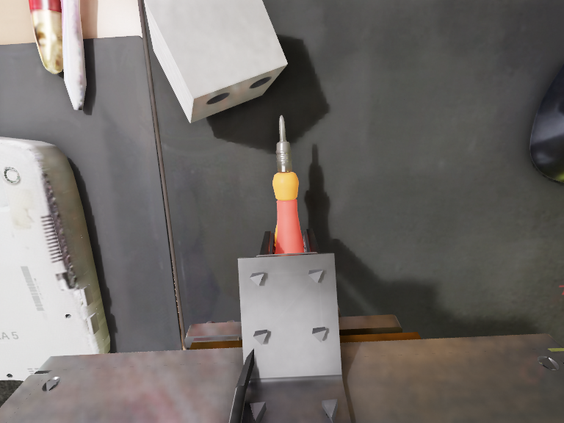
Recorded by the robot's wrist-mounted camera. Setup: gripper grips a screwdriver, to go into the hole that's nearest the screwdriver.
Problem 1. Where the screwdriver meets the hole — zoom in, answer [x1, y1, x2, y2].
[240, 30, 380, 170]
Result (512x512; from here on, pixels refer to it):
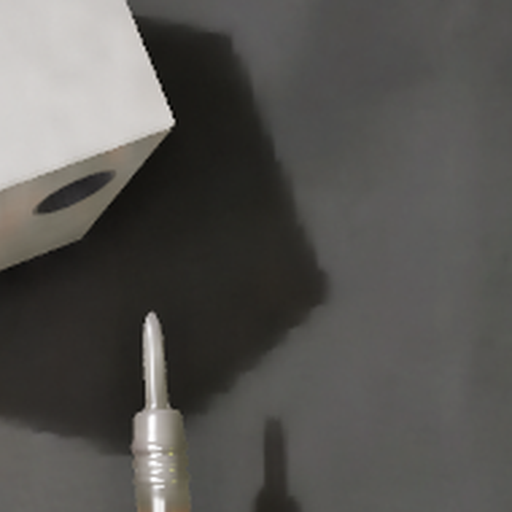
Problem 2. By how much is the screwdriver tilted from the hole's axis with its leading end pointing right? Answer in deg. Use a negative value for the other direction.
20
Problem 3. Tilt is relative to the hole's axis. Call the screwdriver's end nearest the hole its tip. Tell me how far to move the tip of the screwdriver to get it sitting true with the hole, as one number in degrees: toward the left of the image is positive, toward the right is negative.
20°
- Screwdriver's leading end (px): (151, 312)
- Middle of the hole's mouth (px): (74, 193)
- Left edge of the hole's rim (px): (36, 212)
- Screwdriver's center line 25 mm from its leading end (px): (160, 464)
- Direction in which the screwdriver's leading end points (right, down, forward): [-0.07, -0.98, -0.21]
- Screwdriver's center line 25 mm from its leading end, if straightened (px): (210, 451)
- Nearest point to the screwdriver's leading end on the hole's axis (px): (130, 322)
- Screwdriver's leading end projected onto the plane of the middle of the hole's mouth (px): (95, 182)
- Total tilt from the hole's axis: 20°
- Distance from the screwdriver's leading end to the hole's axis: 3.9 mm
